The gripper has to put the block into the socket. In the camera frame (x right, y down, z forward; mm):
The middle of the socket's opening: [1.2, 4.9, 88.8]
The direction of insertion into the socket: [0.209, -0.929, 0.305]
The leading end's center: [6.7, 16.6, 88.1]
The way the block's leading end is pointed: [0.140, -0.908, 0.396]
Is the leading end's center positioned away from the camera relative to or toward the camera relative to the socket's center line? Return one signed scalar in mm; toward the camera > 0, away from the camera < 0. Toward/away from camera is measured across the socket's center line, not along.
-3.0

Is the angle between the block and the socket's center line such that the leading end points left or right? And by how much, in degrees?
4.0° left

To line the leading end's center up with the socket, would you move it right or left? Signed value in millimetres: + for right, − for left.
-7.8

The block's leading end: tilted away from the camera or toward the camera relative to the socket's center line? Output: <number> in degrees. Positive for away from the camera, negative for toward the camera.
5.3
